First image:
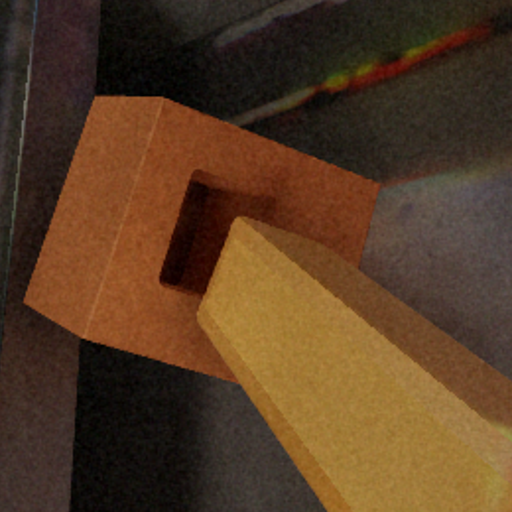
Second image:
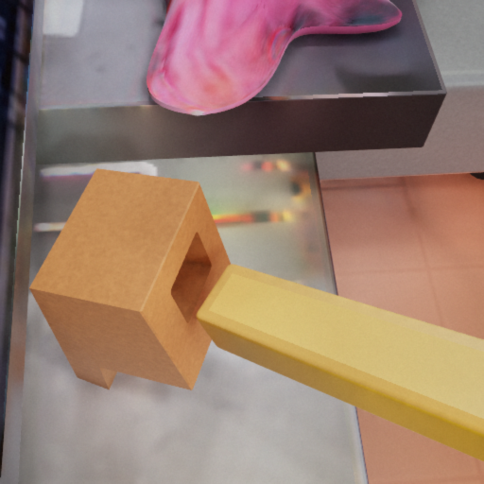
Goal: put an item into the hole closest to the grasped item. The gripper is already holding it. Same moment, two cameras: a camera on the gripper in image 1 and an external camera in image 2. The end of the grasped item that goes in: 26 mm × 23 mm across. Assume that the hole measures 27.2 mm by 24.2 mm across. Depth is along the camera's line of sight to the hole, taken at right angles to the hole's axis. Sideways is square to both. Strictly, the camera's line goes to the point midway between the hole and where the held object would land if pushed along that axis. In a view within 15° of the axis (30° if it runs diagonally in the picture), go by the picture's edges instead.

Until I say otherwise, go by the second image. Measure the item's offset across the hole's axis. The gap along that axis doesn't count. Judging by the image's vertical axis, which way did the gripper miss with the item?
Down
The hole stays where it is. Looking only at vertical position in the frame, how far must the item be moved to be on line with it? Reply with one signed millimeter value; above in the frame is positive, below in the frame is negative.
+7.8 mm
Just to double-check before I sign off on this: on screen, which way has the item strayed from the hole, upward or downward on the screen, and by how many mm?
Downward, 7.8 mm
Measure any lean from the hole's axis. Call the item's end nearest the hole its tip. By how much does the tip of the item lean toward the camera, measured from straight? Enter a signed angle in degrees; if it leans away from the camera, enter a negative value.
-11.9°
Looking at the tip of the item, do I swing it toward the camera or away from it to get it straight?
Toward
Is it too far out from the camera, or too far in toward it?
Too far out from the camera, 2.3 mm.
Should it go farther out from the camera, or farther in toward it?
Farther in toward the camera, 2.3 mm.
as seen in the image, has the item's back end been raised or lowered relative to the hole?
it's been lowered.
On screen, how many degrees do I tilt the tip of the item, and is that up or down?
7.1°, down
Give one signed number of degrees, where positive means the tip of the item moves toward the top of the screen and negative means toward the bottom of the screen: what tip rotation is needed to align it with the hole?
-7.1
